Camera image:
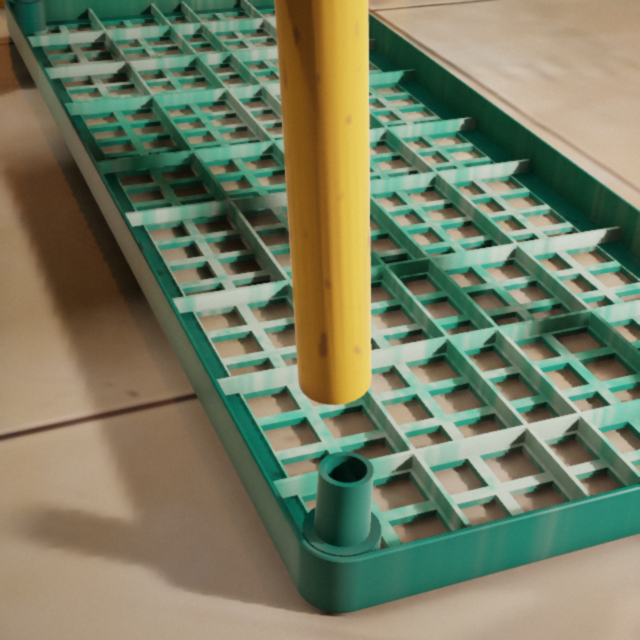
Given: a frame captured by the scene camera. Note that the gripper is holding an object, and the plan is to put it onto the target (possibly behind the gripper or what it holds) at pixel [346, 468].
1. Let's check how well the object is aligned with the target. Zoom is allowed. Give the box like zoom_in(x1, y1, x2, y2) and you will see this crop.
zoom_in(150, 150, 540, 540)
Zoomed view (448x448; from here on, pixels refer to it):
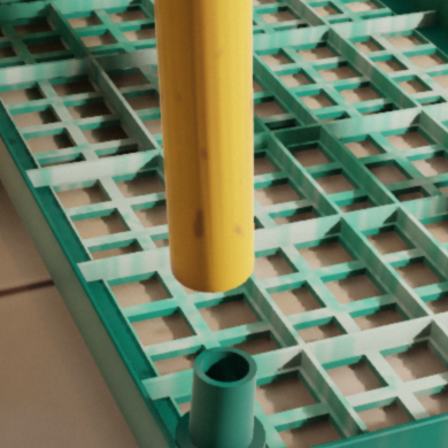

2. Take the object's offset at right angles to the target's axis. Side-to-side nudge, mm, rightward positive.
4.8 mm

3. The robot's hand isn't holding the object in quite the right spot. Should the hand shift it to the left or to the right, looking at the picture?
It should shift it to the right.

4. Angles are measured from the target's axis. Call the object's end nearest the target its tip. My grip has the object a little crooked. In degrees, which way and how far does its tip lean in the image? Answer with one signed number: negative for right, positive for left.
-4°

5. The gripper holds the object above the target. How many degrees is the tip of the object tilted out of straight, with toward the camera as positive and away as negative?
-7°

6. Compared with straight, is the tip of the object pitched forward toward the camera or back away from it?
The tip is pitched back away from the camera.

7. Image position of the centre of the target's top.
[225, 366]

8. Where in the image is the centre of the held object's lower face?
[212, 264]

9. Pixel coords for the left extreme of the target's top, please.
[193, 364]

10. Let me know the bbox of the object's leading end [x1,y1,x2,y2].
[170, 236, 254, 292]

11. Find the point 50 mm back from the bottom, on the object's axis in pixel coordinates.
[205, 85]

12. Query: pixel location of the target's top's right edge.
[257, 368]

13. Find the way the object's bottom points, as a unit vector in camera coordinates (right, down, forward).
[0.03, 0.78, 0.63]

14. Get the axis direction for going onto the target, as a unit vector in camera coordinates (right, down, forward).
[-0.04, 0.85, 0.53]

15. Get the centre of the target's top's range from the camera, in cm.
32.3 cm

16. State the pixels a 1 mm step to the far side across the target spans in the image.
2.6

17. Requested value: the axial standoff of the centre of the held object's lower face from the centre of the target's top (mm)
30.1 mm

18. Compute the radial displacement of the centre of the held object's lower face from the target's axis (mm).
4.8 mm
